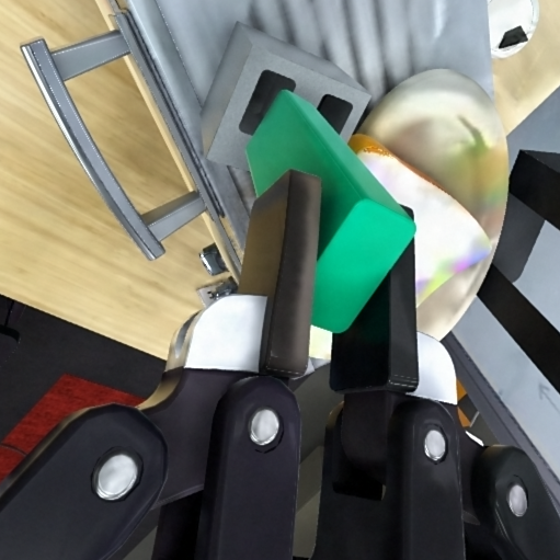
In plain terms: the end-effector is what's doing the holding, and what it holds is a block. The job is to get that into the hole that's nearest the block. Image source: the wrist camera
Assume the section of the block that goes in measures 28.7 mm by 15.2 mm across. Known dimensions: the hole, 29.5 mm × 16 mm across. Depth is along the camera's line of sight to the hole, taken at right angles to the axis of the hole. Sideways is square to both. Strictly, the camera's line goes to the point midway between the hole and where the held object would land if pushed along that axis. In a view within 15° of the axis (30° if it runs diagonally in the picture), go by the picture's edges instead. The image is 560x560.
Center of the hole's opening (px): (267, 106)
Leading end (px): (279, 129)
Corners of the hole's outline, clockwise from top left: (263, 67), (298, 81), (270, 141), (236, 130)
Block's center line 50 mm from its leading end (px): (308, 184)
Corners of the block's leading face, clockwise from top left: (282, 86), (316, 106), (277, 169), (242, 152)
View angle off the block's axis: 20 degrees
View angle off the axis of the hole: 22 degrees
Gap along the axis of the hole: 26.1 mm
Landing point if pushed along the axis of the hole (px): (267, 106)

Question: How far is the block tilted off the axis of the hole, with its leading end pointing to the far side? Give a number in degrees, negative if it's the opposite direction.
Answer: 5

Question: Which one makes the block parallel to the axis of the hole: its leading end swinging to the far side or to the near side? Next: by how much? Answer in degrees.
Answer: Near side, 5 degrees

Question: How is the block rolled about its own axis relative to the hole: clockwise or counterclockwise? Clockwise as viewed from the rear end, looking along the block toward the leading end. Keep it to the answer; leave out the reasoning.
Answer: Clockwise

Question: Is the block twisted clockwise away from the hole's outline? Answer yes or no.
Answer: Yes
